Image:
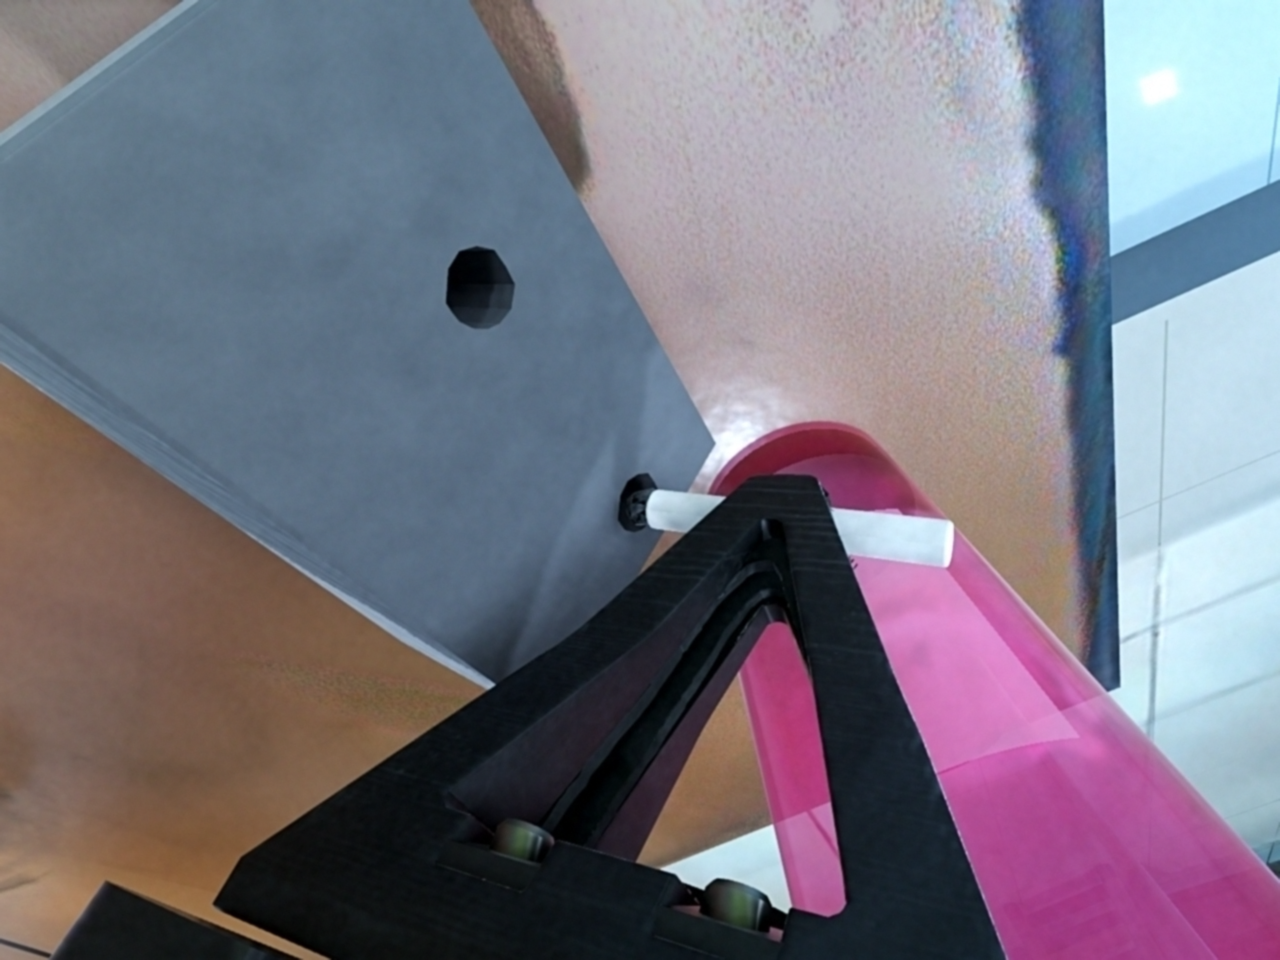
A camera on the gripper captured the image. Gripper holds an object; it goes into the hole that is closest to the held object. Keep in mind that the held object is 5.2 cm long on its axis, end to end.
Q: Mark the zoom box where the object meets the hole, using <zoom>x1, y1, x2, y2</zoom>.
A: <zoom>550, 430, 730, 610</zoom>
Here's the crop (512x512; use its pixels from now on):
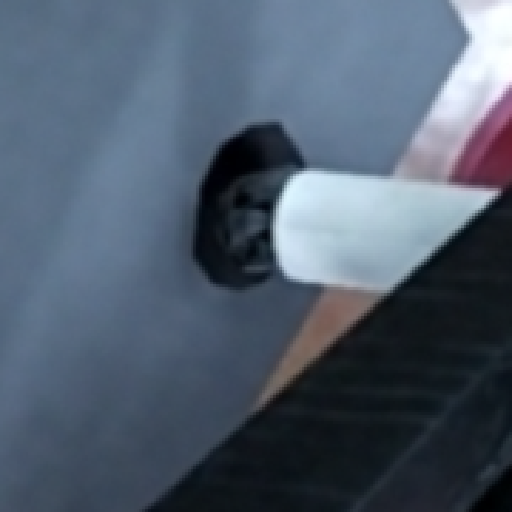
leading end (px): [219, 212]
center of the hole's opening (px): [253, 211]
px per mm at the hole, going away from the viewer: 9.8
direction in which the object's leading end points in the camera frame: [-0.88, -0.09, 0.47]
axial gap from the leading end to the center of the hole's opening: 1.5 mm
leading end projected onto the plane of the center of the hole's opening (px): [201, 207]
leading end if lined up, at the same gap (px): [271, 216]
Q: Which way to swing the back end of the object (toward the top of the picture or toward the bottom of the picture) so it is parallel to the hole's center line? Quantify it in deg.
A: down, 7 deg
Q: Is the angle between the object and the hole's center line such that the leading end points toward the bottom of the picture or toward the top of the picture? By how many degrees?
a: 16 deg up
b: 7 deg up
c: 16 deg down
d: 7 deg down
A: d
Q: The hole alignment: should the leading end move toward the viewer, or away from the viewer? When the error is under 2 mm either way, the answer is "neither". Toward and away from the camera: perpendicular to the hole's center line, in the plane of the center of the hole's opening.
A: away
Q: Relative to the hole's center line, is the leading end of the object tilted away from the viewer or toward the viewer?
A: toward
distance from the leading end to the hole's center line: 5.1 mm
